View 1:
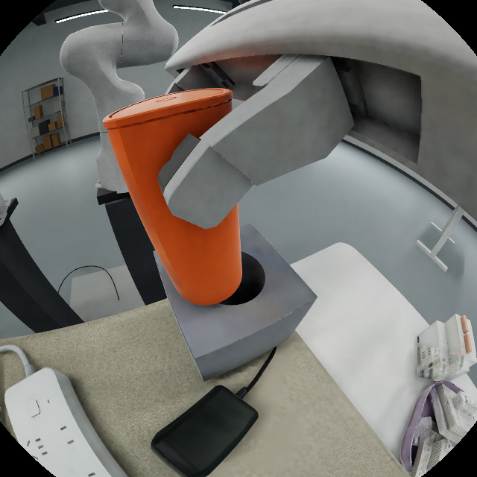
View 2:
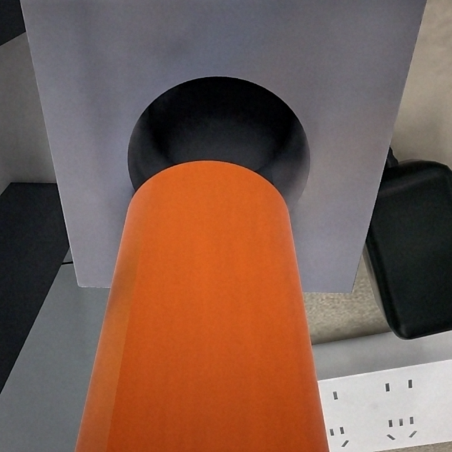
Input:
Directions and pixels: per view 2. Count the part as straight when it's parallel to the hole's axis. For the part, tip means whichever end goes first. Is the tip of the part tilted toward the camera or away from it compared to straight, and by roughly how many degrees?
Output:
Toward the camera, 9°
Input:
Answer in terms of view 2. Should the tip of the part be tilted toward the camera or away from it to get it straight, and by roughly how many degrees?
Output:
Away from the camera, 9°
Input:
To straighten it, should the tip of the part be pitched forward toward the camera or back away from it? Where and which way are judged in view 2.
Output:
The tip should be pitched back away from the camera.
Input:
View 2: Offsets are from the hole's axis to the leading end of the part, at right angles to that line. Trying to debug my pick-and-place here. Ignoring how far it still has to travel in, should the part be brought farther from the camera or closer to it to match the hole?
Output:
Closer
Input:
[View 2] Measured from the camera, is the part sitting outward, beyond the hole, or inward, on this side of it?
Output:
Outward
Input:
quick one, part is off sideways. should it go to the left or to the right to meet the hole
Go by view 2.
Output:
to the right
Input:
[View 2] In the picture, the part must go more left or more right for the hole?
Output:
More right
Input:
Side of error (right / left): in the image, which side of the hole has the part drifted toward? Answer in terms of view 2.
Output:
Left
